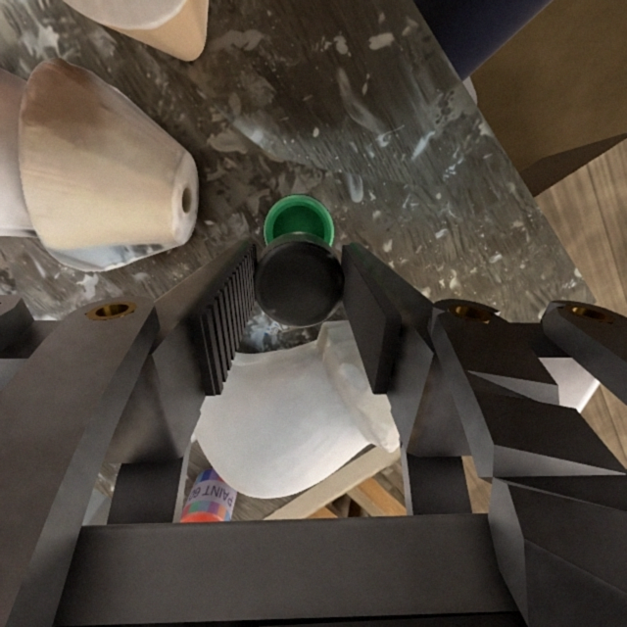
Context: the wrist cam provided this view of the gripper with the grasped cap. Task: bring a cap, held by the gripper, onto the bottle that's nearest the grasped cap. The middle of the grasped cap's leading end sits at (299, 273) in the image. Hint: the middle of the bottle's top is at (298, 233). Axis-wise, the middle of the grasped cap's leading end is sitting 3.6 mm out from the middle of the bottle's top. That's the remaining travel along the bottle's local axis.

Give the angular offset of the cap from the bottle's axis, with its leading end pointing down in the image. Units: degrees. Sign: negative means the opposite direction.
-10
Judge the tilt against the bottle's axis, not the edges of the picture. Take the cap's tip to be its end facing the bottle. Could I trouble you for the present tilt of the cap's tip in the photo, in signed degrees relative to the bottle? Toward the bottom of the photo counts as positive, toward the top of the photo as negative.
-10°
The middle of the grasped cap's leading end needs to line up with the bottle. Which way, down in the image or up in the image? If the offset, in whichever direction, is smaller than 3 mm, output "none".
Up
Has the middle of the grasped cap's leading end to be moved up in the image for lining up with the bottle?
Yes
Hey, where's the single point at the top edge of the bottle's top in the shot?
(297, 197)
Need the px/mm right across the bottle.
2.3
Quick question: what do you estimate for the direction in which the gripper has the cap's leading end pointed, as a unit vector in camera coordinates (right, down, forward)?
[-0.06, -0.46, 0.88]
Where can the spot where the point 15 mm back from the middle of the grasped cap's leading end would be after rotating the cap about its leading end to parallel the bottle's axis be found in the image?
(298, 279)
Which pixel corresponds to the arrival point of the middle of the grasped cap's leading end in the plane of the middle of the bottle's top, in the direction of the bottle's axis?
(299, 272)
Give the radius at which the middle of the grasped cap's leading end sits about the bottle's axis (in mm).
16.6 mm
